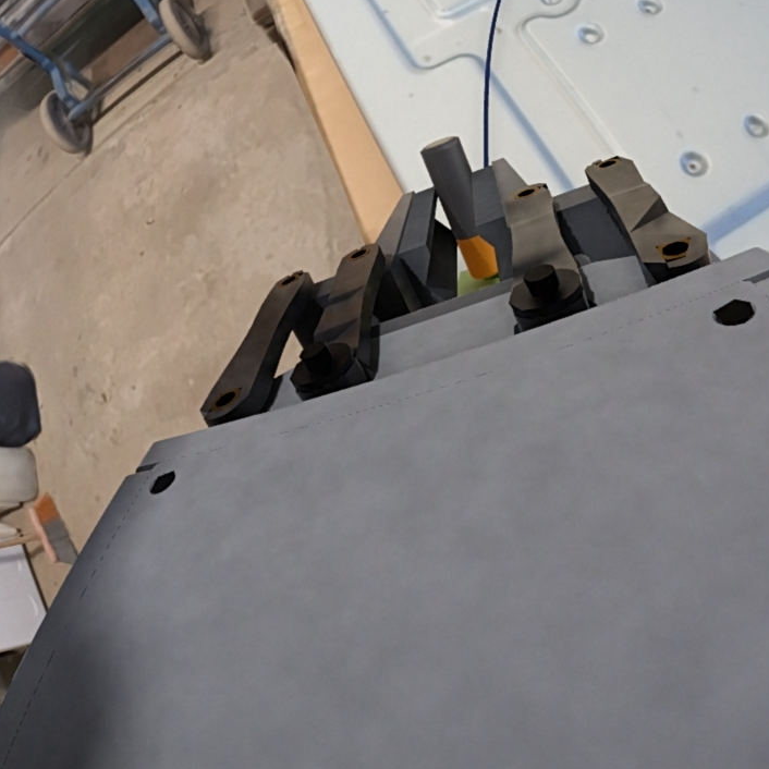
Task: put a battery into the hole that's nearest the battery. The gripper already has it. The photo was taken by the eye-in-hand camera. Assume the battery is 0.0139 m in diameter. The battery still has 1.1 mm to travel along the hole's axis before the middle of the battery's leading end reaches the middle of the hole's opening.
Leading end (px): (490, 273)
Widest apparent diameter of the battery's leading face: 34 px
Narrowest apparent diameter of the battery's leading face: 14 px
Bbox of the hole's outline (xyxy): [480, 261, 524, 279]
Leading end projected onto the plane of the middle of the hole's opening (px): (491, 275)
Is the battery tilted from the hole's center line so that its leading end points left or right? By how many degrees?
2.0° right
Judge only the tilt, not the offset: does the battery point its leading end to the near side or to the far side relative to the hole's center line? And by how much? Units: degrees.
10.0° to the far side
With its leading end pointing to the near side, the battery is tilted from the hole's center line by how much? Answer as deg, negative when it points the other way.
-10.0
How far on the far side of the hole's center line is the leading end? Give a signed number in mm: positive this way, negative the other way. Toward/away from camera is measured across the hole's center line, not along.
-2
